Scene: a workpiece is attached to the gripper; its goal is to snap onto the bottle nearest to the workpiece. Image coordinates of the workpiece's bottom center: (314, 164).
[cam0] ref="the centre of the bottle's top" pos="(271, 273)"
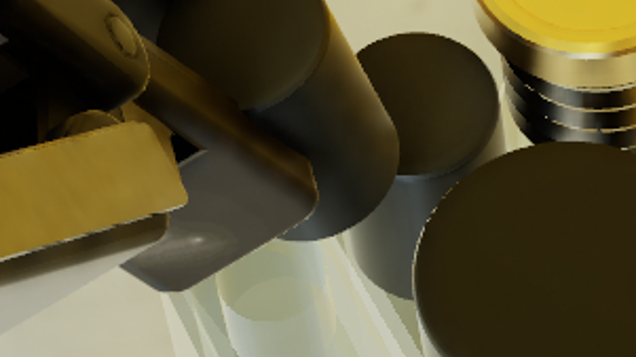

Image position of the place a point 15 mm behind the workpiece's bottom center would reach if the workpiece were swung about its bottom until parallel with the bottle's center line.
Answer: (300, 91)
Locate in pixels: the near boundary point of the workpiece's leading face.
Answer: (329, 237)
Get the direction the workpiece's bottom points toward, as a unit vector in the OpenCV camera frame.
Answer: [0.29, 0.50, 0.82]
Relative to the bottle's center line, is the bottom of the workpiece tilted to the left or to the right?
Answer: Right
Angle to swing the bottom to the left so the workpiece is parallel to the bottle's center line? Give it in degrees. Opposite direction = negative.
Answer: 11
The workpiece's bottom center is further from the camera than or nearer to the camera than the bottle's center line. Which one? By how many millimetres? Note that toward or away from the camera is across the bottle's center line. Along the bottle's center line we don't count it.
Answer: 0.4 mm further
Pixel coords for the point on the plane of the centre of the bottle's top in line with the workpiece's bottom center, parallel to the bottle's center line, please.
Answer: (333, 257)
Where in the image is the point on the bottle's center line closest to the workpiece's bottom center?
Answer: (251, 180)
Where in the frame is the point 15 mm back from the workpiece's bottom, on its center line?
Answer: (274, 94)
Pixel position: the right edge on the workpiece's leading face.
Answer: (398, 138)
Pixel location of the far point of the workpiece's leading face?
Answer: (300, 93)
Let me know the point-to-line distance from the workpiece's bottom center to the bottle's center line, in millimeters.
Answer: 7.1
